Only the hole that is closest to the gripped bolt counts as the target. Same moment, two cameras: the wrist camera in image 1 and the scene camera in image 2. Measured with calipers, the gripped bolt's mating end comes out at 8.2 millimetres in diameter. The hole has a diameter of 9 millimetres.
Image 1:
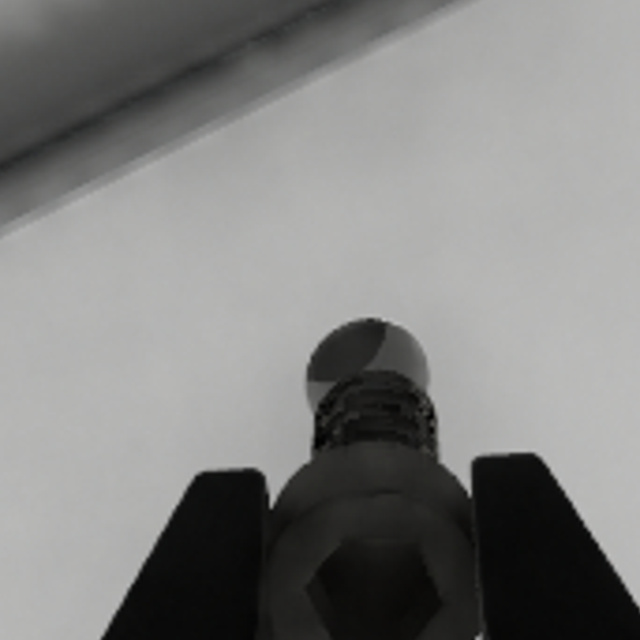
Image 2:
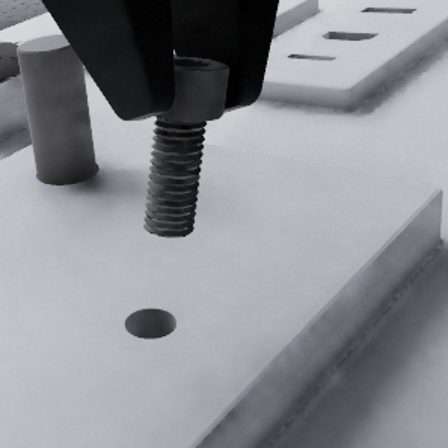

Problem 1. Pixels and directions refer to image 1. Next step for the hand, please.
Tilt the gripped bolt's tail end 13° right, pivoting on its leading end. Shift the gripped bolt 3.7 mm right and 2.9 mm down in the image. Then slide it straight in.
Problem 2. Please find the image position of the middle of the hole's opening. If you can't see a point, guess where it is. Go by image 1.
(367, 380)
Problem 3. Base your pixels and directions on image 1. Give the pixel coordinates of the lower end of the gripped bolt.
(375, 427)
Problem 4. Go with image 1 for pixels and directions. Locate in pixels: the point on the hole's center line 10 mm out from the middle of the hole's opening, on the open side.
(398, 422)
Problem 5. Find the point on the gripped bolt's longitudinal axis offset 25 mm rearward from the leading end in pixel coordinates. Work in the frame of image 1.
(374, 573)
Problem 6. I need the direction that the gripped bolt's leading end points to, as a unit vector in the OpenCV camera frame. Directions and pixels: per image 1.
[0.06, -0.18, 0.98]
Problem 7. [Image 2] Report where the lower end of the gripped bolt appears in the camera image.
(168, 229)
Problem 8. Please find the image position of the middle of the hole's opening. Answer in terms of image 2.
(150, 322)
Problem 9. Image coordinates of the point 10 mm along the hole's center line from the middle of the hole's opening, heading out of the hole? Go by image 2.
(145, 275)
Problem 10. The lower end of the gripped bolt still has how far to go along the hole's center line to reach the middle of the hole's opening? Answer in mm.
19.3 mm
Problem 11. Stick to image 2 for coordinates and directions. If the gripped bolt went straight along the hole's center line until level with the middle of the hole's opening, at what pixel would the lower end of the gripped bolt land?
(177, 324)
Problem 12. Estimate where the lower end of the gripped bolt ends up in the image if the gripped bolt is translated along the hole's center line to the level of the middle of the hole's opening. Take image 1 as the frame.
(318, 343)
